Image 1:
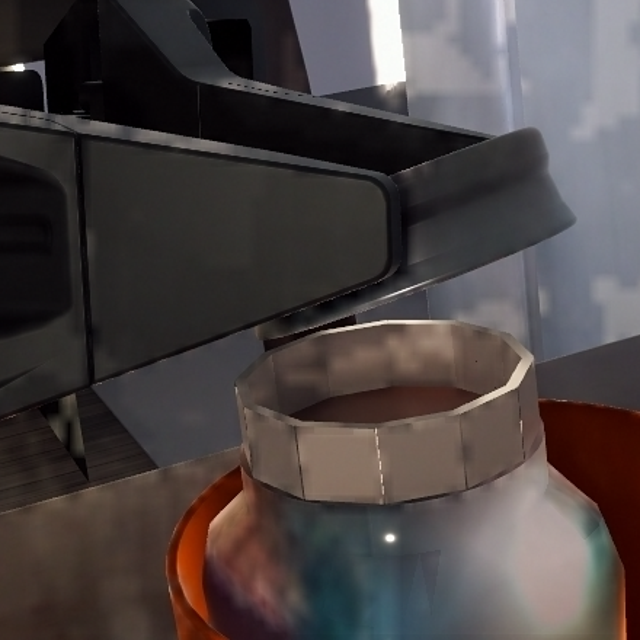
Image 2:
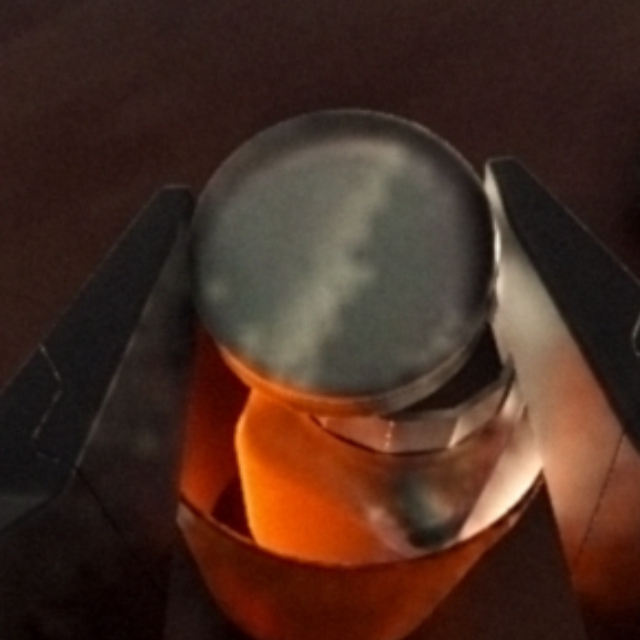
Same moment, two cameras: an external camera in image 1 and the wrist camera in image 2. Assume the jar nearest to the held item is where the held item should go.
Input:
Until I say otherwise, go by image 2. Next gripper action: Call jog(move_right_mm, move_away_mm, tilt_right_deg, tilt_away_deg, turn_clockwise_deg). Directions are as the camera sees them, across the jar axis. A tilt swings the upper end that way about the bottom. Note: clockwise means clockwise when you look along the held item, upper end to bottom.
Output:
jog(9.6, -0.3, 4, 20, 0)
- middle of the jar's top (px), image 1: [381, 368]
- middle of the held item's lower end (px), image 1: [416, 280]
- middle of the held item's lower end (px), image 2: [346, 276]
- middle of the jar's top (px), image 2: [405, 321]
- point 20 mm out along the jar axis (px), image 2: [423, 230]
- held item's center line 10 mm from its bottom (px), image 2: [343, 249]
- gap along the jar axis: 8.1 mm
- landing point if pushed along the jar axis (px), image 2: [342, 310]
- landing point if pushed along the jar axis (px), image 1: [423, 342]

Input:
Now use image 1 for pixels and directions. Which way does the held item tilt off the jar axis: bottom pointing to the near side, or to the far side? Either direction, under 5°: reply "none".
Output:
near side

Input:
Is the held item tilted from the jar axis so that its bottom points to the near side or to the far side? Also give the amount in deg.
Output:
14° to the near side
